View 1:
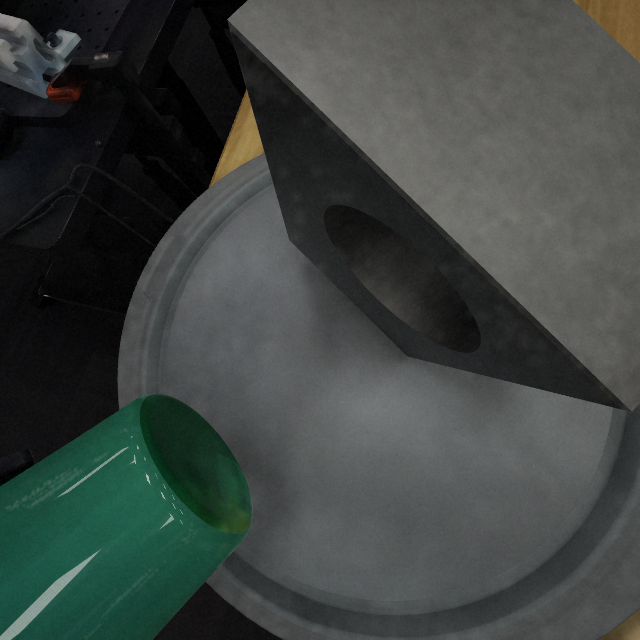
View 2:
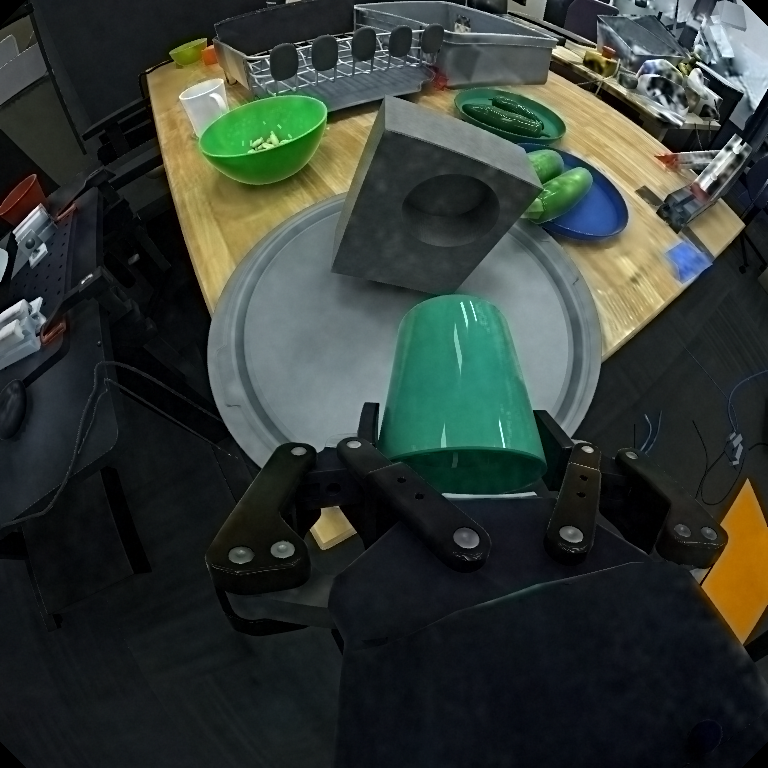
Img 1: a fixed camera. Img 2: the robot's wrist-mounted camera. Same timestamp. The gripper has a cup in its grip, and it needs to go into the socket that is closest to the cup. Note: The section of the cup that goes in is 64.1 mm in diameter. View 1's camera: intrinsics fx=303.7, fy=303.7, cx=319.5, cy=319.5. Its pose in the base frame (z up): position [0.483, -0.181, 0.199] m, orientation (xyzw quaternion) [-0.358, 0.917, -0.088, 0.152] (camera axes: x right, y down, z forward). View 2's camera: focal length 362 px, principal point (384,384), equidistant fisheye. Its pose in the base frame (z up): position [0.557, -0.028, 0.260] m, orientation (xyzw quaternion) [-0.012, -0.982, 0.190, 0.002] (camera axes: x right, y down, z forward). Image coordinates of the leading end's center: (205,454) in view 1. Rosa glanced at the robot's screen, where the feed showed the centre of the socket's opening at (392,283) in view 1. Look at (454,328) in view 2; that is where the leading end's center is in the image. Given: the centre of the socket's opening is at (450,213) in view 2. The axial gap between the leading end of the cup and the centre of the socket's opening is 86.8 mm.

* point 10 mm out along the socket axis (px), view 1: (372,304)
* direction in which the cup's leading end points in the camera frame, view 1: [0.77, -0.62, 0.14]
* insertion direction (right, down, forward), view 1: [0.70, -0.71, 0.04]
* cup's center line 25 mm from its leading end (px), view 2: (456,367)
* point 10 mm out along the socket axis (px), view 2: (452,223)
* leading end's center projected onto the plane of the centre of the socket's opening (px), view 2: (440,217)
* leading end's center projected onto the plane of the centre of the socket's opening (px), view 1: (379,278)
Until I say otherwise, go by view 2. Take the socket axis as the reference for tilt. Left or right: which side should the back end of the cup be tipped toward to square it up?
Right
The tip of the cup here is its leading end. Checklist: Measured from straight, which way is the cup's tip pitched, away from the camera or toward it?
The tip is pitched 8° away from the camera.
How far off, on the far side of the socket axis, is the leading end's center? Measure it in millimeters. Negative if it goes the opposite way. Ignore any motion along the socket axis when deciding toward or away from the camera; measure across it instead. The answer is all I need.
2.9
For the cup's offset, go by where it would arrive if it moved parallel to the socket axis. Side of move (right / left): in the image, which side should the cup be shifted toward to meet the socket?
Right
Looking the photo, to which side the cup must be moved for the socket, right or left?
Right
